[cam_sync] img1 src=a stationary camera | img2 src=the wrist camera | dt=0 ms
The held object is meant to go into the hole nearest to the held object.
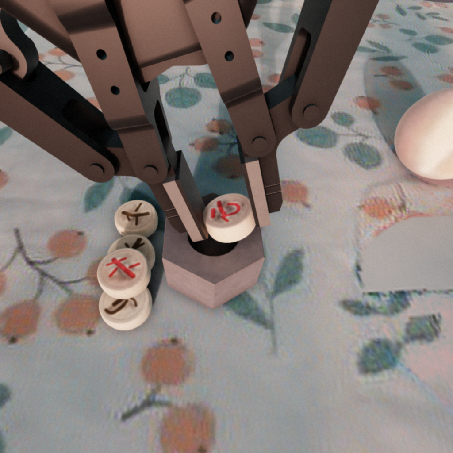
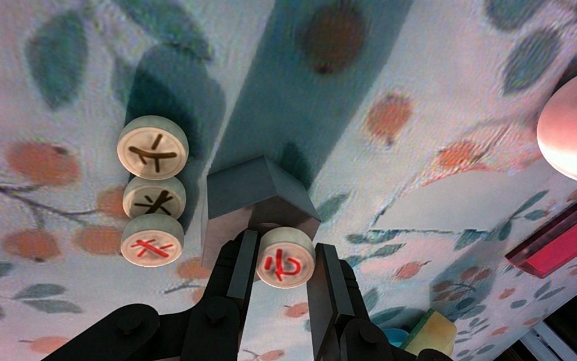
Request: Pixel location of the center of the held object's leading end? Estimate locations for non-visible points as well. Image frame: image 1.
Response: [232, 224]
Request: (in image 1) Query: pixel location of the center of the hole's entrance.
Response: [213, 233]
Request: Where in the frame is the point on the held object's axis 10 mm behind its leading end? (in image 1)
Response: [227, 209]
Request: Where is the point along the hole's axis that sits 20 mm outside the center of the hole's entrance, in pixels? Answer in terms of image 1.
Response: [214, 208]
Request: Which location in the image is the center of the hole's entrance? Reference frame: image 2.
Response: [262, 244]
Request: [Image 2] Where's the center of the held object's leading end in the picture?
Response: [285, 250]
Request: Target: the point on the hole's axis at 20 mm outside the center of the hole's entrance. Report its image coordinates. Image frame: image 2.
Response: [271, 284]
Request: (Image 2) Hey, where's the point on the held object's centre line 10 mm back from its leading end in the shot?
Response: [285, 265]
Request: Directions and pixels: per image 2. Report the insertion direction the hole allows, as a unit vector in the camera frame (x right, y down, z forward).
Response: [-0.25, -0.57, 0.78]
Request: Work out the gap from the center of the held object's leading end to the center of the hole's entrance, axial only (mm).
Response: 5.0
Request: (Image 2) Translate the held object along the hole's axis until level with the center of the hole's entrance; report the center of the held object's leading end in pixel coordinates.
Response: [282, 241]
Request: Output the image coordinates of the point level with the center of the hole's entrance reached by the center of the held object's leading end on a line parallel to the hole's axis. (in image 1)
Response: [231, 230]
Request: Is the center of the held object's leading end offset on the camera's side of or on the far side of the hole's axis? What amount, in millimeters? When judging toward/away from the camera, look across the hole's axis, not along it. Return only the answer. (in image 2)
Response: 1.9 mm to the far side
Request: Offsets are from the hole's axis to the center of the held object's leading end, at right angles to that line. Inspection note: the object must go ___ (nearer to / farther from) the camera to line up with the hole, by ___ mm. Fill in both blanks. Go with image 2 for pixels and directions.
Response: Nearer to, 1.9 mm
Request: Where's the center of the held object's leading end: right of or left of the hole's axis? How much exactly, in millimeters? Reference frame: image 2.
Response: 9.1 mm right
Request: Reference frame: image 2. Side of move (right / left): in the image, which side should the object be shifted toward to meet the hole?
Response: Left
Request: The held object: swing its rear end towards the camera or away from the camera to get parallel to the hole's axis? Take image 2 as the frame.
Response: Away
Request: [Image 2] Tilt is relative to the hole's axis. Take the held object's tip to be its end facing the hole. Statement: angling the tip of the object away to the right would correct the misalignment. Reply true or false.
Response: false
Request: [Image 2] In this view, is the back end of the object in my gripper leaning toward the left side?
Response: Yes
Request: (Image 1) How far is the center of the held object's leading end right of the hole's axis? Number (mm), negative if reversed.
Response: 8.8
